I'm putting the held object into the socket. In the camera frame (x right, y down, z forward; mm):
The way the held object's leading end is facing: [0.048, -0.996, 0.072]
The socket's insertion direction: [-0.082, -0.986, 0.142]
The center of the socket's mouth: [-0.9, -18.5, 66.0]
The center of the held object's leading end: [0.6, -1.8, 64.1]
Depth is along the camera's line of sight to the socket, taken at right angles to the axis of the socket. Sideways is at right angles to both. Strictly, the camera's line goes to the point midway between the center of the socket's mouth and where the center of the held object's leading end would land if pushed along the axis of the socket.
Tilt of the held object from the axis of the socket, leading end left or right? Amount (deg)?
Right, 7.5°
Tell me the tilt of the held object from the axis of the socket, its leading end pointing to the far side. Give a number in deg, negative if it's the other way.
-3.9
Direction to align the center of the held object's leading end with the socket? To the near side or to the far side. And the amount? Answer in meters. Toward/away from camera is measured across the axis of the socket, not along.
Near side, 0.0006 m
